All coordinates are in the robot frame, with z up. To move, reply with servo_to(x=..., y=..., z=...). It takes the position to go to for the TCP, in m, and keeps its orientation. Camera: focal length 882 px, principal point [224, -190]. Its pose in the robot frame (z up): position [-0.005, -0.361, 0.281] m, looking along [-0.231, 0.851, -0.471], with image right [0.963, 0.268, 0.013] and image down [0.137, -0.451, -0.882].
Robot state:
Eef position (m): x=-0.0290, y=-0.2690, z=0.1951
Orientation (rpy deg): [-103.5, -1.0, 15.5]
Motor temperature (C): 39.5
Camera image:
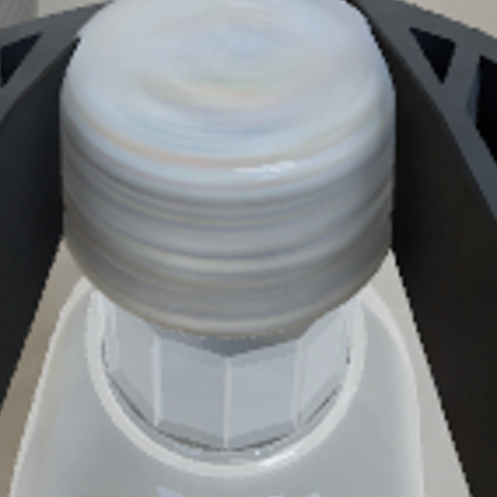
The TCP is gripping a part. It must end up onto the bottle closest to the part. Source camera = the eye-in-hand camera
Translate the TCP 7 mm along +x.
servo_to(x=-0.0220, y=-0.2690, z=0.1951)

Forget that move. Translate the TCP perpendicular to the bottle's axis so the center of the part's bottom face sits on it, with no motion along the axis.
servo_to(x=-0.0294, y=-0.2672, z=0.1951)
